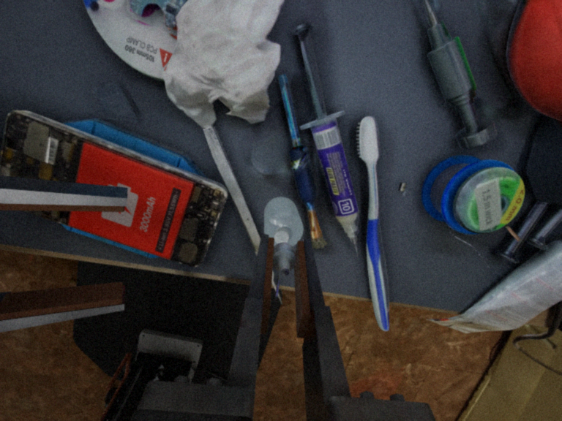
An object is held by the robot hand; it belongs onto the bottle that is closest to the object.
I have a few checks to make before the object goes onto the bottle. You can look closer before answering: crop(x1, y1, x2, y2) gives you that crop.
crop(240, 210, 340, 310)
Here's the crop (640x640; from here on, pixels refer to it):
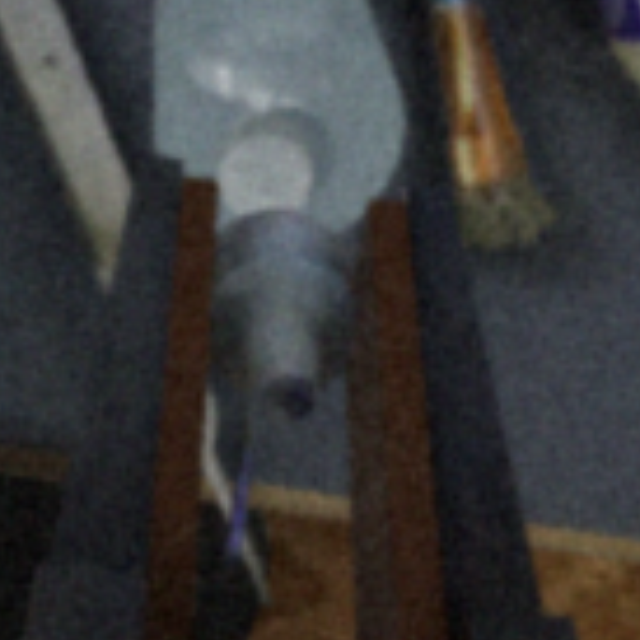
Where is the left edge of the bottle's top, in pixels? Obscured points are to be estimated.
[217, 184]
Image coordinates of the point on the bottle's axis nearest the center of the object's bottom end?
[279, 310]
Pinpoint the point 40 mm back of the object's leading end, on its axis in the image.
[301, 566]
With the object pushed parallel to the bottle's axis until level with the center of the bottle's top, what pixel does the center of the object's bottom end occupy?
[261, 150]
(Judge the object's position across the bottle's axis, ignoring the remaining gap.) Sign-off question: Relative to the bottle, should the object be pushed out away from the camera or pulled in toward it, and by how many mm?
Out away from the camera, 3.3 mm
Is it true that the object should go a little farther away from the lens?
Yes
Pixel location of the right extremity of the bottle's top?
[312, 173]
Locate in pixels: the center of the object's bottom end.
[276, 277]
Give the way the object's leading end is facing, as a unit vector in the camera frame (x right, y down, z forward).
[-0.03, -0.31, 0.95]
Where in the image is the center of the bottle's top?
[264, 179]
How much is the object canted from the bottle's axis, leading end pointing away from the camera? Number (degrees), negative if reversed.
1
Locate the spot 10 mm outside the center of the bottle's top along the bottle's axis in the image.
[269, 222]
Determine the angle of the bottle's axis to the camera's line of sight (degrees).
25 degrees
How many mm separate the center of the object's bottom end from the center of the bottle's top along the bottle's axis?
27.3 mm
